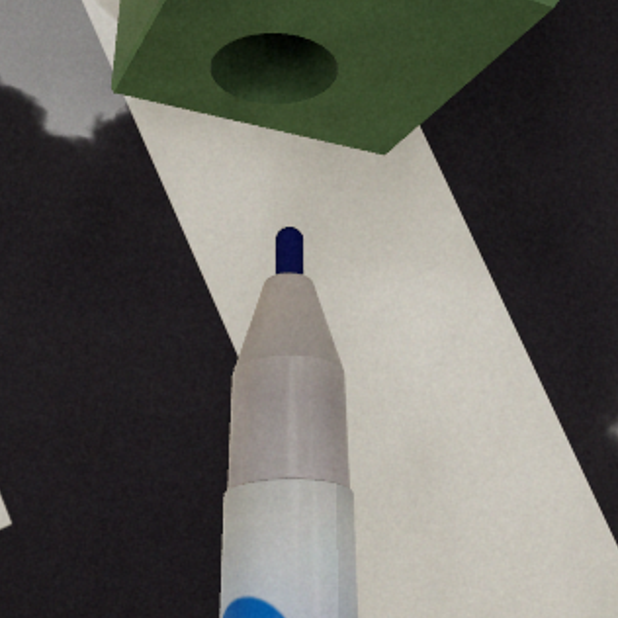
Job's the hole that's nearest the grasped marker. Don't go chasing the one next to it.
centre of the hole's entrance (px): (274,70)
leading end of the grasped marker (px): (289,229)
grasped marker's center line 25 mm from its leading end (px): (290,537)
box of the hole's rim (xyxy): [210, 33, 337, 103]
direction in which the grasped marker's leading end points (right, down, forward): [-0.02, -0.85, 0.53]
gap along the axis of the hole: 12.0 mm
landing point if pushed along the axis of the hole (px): (289,109)
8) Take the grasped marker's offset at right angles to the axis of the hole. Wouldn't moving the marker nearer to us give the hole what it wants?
Yes
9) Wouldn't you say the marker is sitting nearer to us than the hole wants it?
No
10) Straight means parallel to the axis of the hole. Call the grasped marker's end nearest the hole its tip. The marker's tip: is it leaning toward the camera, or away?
away
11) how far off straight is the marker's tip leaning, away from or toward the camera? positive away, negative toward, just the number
+4°
